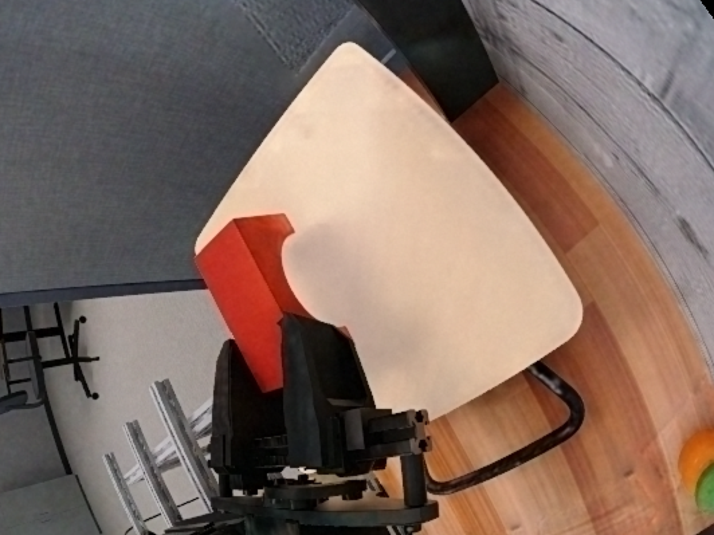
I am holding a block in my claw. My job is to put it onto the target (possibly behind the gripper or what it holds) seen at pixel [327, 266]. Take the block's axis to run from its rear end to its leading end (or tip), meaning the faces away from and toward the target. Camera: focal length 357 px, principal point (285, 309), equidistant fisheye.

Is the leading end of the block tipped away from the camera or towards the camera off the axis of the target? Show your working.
Leading end at (296, 292)
30 mm back along its center line: (247, 312)
If it were straight, that would be at (242, 297)
The difference has a component of 3.5 px towards the camera
At about 1.85 px/mm, that's 3.5 / 1.85 = 1.9 mm
Its rear end leans asin(1.9 / 30) = 4° that way, so its leading end points away from the camera
Final answer: away
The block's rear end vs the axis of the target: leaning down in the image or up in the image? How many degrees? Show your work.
Leading end at (296, 292)
30 mm back along its center line: (247, 312)
If it were straight, that would be at (242, 297)
The difference has a component of 15.2 px down in the image
At about 2.81 px/mm, that's 15.2 / 2.81 = 5.4 mm
Its rear end leans asin(5.4 / 30) = 10° that way, so its leading end points up in the image
Final answer: 10° down
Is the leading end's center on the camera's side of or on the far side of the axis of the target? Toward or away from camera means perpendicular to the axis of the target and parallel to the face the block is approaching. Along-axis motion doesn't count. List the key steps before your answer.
Leading end at (296, 292), target at (327, 266)
Gap along the axis ≈ 11.0 mm
Pushed straight on, it lands at (313, 290)
Its miss has a component of 16.0 px away from the camera
Scale that way ≈ 1.85 px/mm
Offset = 16.0 / 1.85 = 8.6 mm
Final answer: far side
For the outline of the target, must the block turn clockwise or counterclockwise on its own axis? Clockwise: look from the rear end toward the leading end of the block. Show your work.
Across its leading end, its midline runs from (263, 230) to (330, 356)
Matched to the target, that would run from (257, 237) to (339, 351)
So it's rolled about 10° clockwise
Final answer: counterclockwise
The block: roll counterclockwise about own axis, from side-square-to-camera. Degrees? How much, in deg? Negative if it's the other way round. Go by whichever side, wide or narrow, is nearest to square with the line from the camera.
7
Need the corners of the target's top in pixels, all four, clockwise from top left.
(346, 35), (600, 331), (301, 477), (188, 241)
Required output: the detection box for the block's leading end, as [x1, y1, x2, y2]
[244, 212, 357, 365]
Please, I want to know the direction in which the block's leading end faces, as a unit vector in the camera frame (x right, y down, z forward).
[0.60, -0.27, 0.75]
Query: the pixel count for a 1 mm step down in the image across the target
2.3
